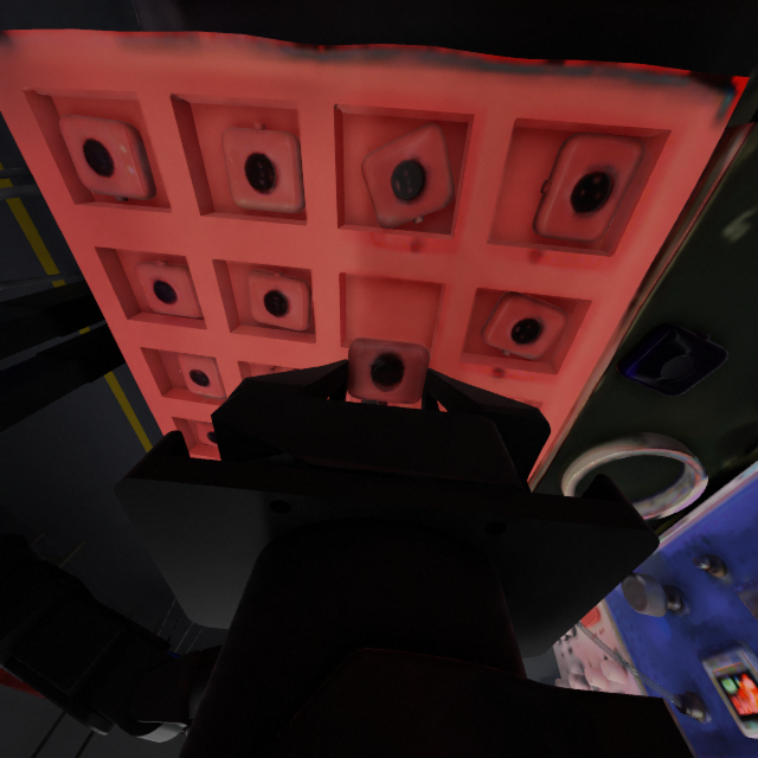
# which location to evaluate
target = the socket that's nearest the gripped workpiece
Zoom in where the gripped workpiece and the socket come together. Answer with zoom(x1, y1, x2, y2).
zoom(320, 240, 520, 440)
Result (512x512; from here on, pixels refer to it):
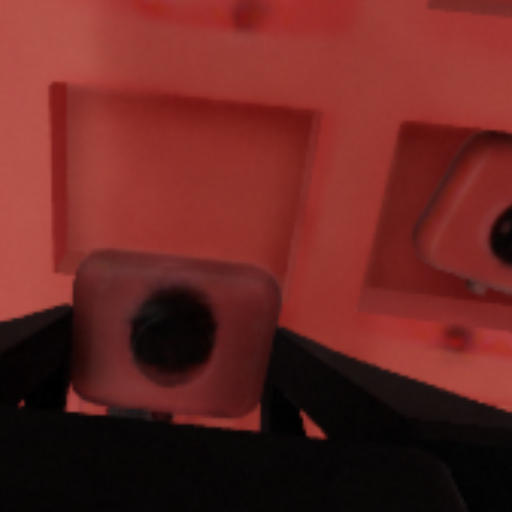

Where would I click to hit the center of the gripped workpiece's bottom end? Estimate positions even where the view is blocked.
(172, 328)

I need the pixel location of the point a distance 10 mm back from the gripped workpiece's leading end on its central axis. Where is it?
(170, 352)

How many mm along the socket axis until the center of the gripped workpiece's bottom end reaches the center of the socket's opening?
35 mm

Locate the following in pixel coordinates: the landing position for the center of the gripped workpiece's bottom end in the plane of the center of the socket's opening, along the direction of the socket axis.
(188, 254)

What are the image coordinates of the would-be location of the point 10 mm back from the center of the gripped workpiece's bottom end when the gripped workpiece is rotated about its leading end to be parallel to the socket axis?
(166, 354)

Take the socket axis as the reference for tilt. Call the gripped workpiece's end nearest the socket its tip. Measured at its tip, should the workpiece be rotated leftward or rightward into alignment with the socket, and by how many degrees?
Rightward, 4.6°

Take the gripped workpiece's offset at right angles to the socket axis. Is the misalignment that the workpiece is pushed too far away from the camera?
Yes

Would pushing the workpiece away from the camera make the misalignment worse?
Yes

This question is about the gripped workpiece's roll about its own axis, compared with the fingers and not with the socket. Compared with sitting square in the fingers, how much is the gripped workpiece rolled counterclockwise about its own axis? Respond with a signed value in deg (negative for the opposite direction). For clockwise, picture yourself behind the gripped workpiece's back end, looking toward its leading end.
-0.3

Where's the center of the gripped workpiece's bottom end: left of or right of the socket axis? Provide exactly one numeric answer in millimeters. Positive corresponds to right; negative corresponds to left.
6

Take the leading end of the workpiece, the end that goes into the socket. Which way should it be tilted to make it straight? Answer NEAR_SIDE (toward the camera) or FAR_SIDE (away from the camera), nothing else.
NEAR_SIDE

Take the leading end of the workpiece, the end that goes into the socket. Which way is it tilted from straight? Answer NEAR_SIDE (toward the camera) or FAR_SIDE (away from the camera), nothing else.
FAR_SIDE
